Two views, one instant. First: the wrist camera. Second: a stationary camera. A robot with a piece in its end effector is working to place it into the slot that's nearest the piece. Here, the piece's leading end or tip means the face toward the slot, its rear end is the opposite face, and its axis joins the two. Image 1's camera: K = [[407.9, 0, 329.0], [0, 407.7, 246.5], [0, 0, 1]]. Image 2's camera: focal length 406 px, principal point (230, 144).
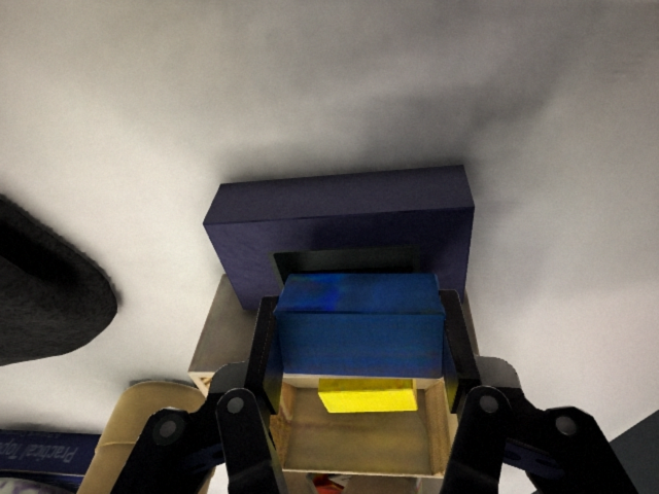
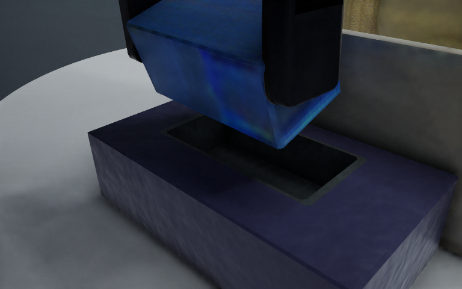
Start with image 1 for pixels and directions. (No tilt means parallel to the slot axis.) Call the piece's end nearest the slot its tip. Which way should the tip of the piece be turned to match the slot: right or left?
Left
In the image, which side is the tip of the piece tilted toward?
Right
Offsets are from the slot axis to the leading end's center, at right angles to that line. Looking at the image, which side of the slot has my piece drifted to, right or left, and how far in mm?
Right, 7.9 mm
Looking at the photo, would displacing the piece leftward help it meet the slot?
Yes
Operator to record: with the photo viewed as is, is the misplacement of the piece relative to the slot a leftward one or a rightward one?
Rightward
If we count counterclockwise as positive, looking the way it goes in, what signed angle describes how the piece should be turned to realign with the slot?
2°
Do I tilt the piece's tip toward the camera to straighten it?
Yes.
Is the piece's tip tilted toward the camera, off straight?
No.
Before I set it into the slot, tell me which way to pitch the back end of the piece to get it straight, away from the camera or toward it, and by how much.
Away from the camera by 18°
